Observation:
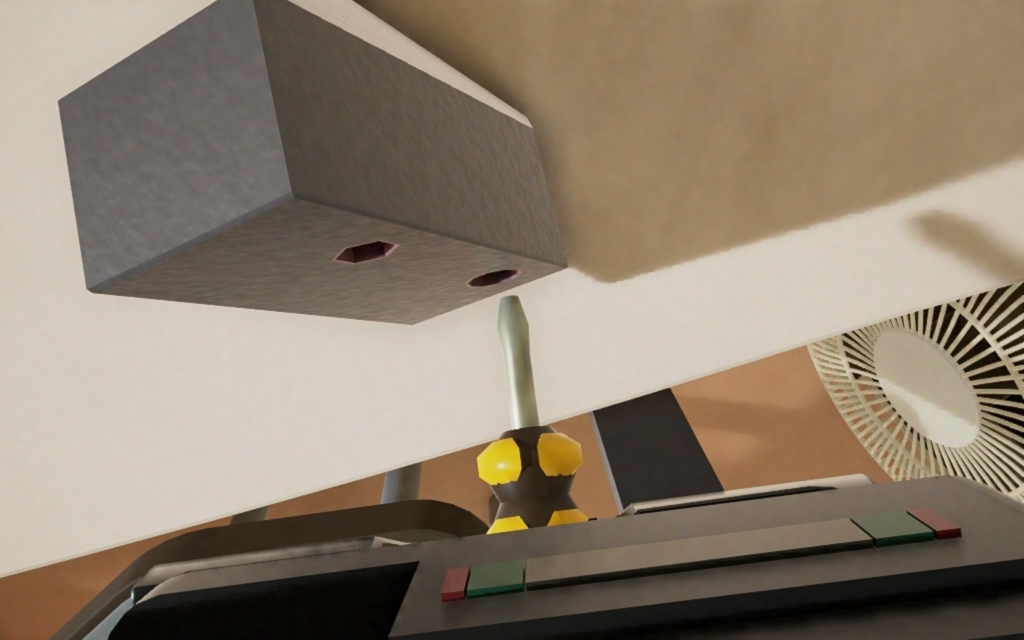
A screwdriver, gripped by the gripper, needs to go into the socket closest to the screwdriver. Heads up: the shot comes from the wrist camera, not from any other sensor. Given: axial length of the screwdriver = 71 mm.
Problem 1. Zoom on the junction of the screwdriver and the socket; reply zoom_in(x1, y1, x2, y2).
zoom_in(340, 170, 650, 480)
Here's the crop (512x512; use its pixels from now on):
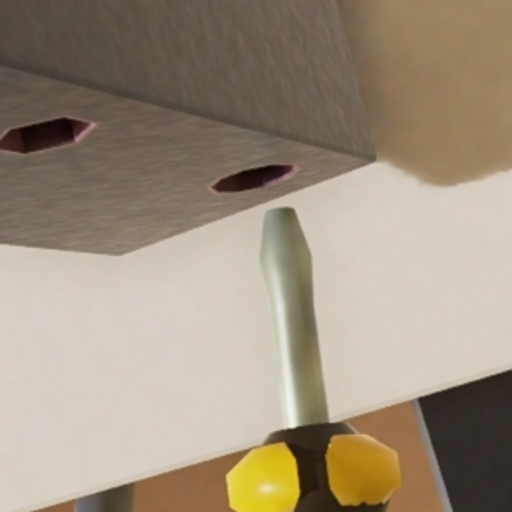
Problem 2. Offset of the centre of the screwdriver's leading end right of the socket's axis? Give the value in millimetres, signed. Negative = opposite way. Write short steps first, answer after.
Leading end at [279, 211], socket at [254, 178]
Gap along the axis ≈ 3.8 mm
Pushed straight in, it lands at [270, 175]
Its miss has a component of 16.7 px right
Scale that way ≈ 9.88 px/mm
Offset = 16.7 / 9.88 = 1.7 mm
Answer: 1.7
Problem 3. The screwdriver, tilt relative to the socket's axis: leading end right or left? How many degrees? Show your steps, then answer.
Leading end at [279, 211]
20 mm back along its center line: [305, 407]
If it were straight, that would be at [326, 404]
The difference has a component of 21.1 px left
At about 10.2 px/mm, that's 21.1 / 10.2 = 2.1 mm
Its back end leans asin(2.1 / 20) = 6° that way, so its leading end points right
Answer: 6° right
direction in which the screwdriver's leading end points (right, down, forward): [-0.13, -0.97, 0.22]
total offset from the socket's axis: 1.7 mm
